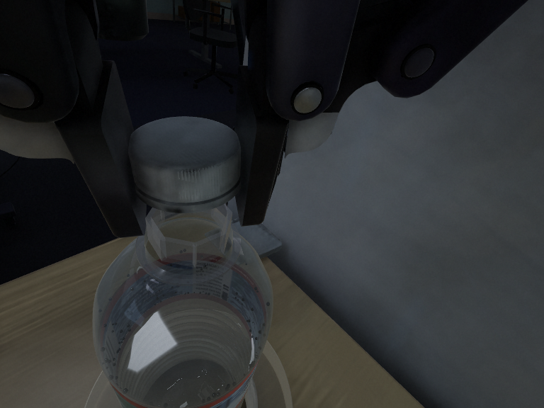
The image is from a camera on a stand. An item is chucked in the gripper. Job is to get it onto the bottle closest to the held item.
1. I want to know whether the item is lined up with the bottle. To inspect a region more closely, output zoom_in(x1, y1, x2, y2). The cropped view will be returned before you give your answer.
zoom_in(70, 90, 250, 270)
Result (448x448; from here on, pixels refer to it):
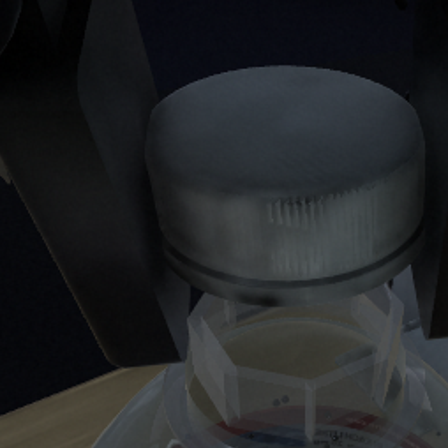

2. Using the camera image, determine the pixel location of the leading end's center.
[298, 220]

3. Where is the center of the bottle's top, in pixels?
[301, 311]

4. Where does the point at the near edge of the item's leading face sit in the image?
[297, 308]

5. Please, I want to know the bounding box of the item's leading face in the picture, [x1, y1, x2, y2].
[156, 153, 428, 308]

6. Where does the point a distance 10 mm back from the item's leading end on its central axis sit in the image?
[290, 140]

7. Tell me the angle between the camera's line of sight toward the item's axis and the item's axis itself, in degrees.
54°

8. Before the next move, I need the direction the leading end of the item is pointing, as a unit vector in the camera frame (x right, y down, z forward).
[-0.11, 0.76, 0.64]

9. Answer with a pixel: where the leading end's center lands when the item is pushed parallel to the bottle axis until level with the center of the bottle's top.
[297, 280]

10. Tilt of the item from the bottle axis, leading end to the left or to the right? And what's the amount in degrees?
right, 4°

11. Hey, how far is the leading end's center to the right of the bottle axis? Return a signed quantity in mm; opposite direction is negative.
-0.4

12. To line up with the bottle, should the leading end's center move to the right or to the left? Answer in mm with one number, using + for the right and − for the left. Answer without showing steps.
0.4

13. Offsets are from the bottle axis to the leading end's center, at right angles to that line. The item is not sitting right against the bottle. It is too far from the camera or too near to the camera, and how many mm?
Too far from the camera, by 5.4 mm.
